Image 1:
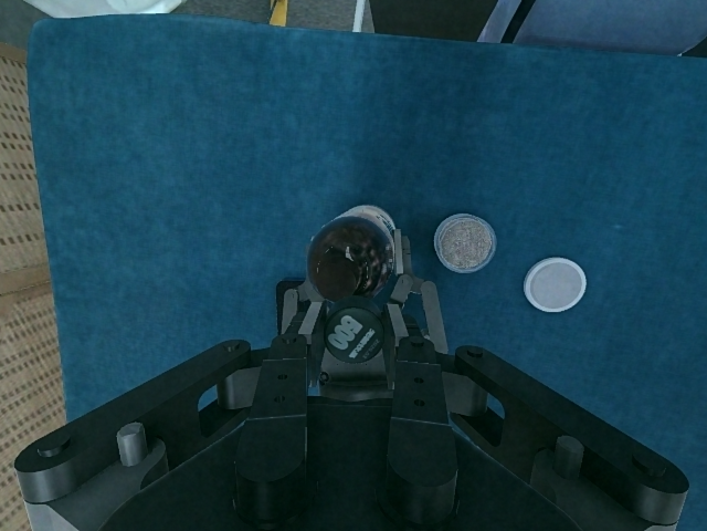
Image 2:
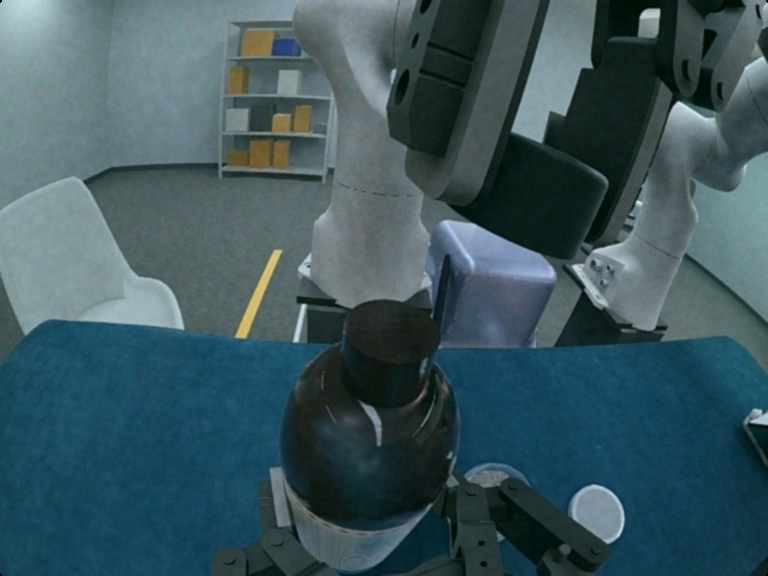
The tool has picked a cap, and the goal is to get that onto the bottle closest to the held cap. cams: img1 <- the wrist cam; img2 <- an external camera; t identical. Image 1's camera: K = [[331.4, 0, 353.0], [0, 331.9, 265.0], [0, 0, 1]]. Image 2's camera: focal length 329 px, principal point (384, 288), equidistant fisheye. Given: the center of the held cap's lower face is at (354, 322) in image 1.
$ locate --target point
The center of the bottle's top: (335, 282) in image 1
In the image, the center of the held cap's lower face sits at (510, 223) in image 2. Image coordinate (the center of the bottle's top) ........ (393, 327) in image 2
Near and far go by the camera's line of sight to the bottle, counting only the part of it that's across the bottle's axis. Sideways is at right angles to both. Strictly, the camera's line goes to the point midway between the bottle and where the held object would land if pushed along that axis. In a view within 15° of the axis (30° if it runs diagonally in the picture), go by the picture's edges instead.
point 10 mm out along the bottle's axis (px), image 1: (332, 287)
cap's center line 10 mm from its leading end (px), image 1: (354, 331)
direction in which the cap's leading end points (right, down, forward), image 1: [0.02, -0.25, 0.97]
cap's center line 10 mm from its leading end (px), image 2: (530, 175)
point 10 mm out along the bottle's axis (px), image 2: (400, 293)
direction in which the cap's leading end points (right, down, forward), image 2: [-0.26, 0.83, 0.50]
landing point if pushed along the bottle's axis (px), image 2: (465, 350)
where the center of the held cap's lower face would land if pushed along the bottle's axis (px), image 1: (362, 299)
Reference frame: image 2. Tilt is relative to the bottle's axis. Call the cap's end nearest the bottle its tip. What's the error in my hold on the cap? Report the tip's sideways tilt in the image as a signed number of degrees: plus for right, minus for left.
-6°
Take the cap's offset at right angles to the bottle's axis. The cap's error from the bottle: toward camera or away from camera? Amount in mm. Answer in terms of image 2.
Toward camera, 0.6 mm.
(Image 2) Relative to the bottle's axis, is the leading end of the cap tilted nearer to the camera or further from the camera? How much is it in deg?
3 deg nearer
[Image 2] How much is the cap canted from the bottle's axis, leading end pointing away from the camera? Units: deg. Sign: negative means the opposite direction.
-3
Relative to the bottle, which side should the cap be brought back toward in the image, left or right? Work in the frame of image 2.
Left
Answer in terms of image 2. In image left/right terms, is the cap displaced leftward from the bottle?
No
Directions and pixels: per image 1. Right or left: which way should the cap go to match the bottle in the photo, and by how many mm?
Left, 18.2 mm
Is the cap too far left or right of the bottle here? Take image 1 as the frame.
right
